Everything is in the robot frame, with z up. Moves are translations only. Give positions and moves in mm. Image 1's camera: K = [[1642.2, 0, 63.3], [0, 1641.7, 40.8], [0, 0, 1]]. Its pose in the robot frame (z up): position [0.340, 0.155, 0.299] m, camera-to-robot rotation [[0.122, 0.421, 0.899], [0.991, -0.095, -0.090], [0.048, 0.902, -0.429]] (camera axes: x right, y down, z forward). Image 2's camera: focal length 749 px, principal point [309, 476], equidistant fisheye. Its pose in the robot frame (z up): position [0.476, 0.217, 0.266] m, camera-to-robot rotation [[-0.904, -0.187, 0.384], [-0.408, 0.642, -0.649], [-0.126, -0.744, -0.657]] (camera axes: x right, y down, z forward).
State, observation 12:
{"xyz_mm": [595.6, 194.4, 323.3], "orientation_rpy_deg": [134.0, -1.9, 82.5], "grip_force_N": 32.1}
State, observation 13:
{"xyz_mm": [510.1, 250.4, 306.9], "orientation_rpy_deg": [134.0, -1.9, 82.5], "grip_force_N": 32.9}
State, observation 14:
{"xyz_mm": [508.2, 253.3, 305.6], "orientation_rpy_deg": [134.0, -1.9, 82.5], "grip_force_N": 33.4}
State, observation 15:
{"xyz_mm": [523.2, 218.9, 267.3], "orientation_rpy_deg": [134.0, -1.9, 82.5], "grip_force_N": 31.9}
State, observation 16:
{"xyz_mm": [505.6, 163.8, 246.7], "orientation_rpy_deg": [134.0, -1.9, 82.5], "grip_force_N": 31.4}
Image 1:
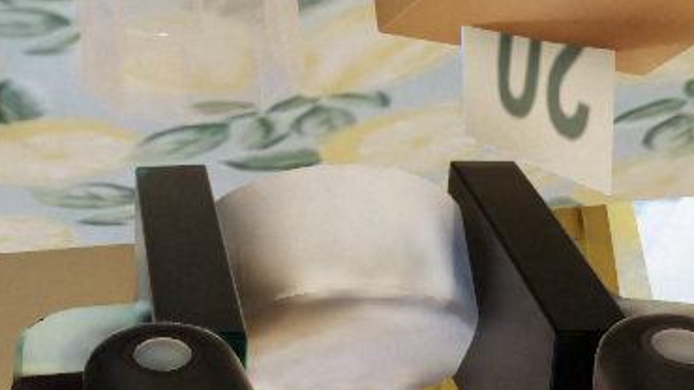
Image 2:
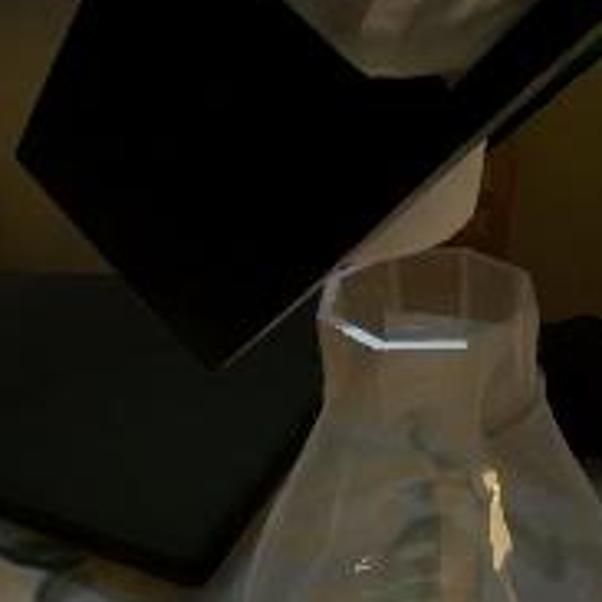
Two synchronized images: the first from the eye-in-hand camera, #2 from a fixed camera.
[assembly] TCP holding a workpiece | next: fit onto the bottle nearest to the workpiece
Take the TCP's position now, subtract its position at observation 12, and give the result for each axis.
[-90.0, -30.6, -76.6]
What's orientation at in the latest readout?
[134.0, -1.9, 82.5]
